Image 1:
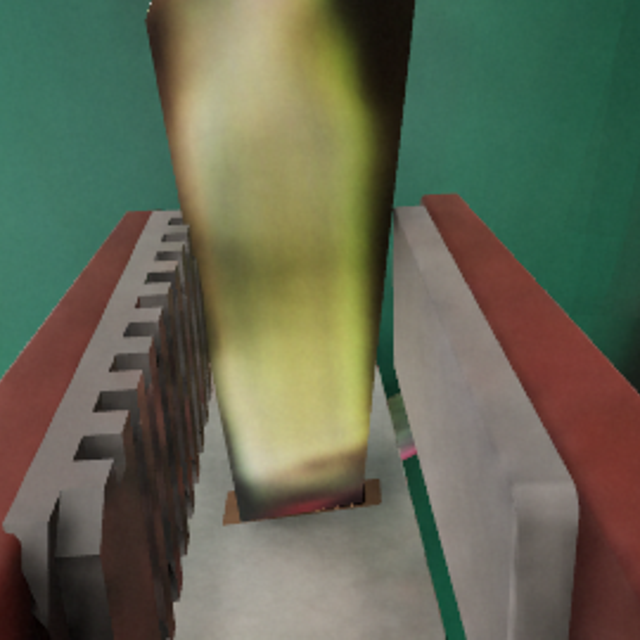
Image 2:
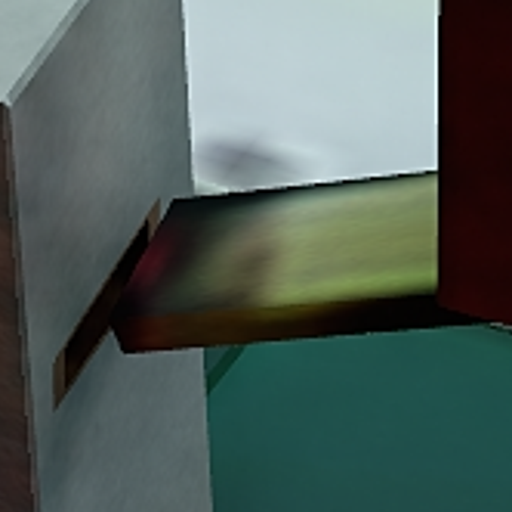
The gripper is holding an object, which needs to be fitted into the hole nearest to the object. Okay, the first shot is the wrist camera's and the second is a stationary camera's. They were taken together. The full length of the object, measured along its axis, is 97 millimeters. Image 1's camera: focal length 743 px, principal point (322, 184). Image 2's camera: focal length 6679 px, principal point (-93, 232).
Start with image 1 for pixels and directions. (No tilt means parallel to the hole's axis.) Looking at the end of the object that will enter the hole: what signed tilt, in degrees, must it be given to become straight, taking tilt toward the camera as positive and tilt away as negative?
21°

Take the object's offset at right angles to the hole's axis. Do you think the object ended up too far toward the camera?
Yes

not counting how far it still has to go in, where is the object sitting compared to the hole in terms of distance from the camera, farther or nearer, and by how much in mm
nearer, 3.9 mm

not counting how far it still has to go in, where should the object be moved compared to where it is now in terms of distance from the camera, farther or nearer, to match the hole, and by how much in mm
farther, 3.9 mm
